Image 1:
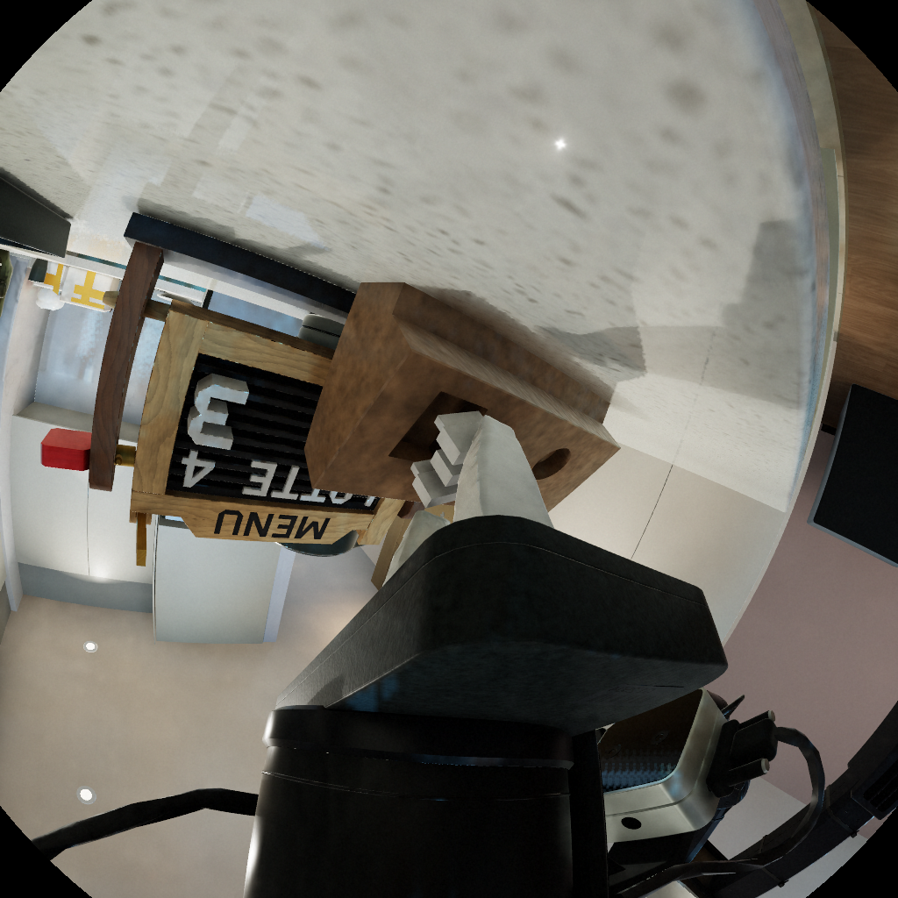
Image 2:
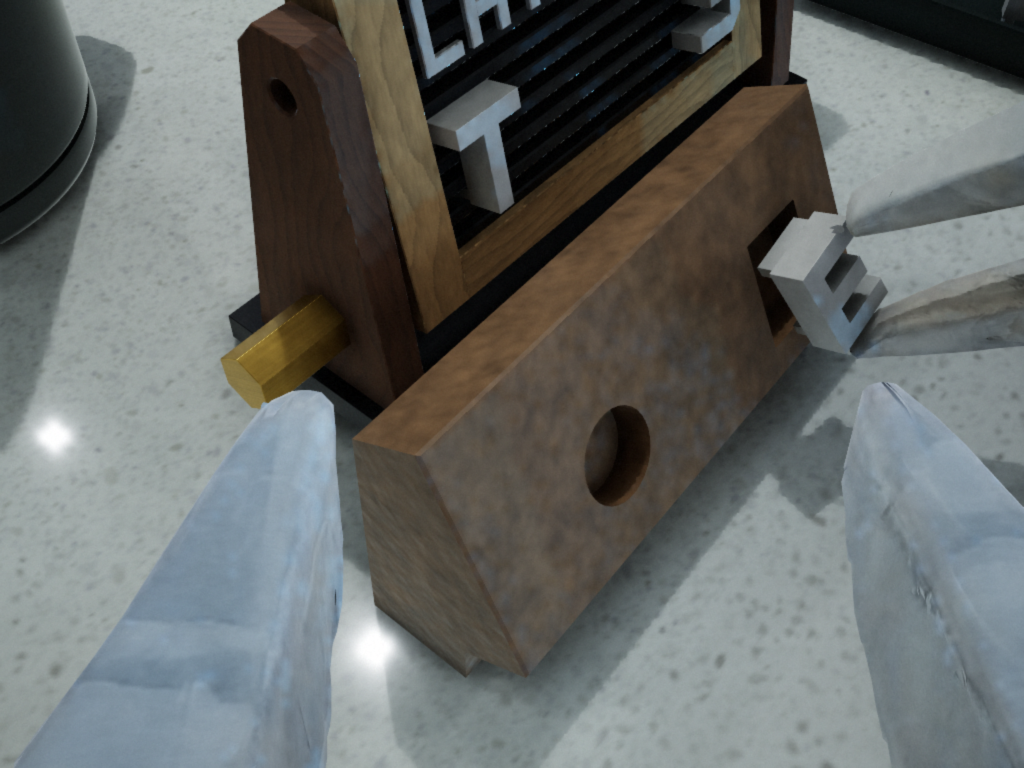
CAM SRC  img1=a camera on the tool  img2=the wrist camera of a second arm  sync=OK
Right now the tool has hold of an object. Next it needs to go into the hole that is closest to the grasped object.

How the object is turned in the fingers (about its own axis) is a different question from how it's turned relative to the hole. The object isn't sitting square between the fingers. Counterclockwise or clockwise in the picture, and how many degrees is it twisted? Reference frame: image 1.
Counterclockwise, 9°
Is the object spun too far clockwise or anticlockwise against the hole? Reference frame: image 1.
anticlockwise
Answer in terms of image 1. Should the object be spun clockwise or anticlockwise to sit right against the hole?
clockwise
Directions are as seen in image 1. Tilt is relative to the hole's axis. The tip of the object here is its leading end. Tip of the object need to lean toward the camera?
No
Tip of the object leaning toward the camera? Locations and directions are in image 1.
Yes
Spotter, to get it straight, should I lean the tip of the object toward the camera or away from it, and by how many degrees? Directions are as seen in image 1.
Away from the camera, 7°
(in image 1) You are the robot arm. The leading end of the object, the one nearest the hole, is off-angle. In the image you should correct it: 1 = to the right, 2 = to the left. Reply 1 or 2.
1
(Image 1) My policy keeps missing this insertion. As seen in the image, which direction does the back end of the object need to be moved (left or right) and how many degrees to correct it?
Left, 5 degrees
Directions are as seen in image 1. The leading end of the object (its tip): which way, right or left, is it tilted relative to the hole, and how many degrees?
Left, 5°
